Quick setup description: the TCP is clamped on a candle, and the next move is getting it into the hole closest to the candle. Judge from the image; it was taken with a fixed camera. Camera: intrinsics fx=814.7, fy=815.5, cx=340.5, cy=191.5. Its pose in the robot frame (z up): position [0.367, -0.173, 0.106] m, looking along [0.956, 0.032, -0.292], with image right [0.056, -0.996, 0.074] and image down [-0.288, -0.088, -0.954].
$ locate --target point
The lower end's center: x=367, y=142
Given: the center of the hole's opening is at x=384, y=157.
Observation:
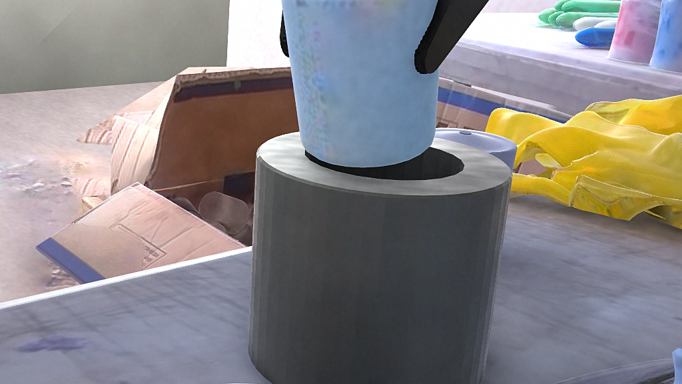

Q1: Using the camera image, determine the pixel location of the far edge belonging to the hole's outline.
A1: x=385, y=139
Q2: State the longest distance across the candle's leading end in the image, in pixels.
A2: 132
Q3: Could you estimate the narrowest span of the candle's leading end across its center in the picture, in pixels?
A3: 50
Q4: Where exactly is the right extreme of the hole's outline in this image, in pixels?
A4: x=464, y=164
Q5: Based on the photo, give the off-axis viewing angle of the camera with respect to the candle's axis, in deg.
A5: 68
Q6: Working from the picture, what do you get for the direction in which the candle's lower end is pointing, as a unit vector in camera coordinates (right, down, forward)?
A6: [0.05, 0.90, 0.43]
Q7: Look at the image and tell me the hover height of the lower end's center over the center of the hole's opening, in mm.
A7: 4.1
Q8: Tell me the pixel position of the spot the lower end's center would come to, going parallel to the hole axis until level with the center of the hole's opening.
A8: x=366, y=158
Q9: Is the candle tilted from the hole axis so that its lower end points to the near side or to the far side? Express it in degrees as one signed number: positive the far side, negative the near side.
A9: 9
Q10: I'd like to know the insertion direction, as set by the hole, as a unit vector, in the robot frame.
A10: [0.00, 0.00, -1.00]
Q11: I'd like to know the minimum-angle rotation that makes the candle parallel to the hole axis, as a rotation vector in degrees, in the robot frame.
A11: [7, 9, 0]
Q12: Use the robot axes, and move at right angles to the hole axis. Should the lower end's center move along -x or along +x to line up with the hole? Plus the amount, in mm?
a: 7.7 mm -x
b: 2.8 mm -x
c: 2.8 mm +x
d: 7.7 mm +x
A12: c
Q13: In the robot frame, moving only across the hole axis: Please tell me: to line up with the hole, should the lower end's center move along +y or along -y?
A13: -y
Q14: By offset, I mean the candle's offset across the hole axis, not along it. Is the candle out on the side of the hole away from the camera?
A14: No
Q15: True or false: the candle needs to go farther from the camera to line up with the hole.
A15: True
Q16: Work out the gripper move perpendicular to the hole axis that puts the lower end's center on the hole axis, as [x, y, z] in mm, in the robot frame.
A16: [2.8, -4.5, 0.0]
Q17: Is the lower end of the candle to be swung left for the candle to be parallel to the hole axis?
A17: yes
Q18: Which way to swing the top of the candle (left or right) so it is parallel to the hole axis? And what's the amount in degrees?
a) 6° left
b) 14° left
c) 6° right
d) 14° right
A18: c
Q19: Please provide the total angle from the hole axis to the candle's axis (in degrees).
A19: 11
